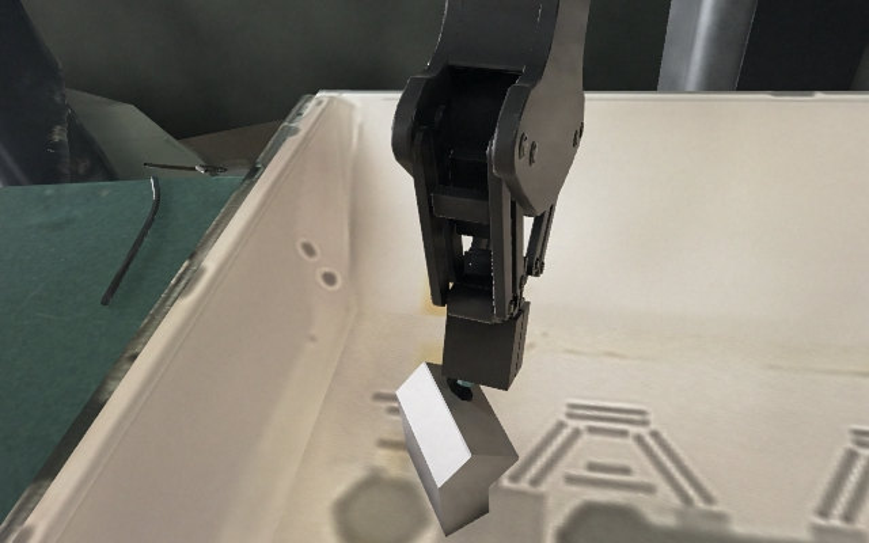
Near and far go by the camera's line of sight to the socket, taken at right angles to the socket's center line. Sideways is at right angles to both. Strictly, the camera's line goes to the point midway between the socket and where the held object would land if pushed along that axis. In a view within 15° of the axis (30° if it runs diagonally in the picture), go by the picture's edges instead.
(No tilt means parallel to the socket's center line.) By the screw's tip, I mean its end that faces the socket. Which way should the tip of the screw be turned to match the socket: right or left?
Left
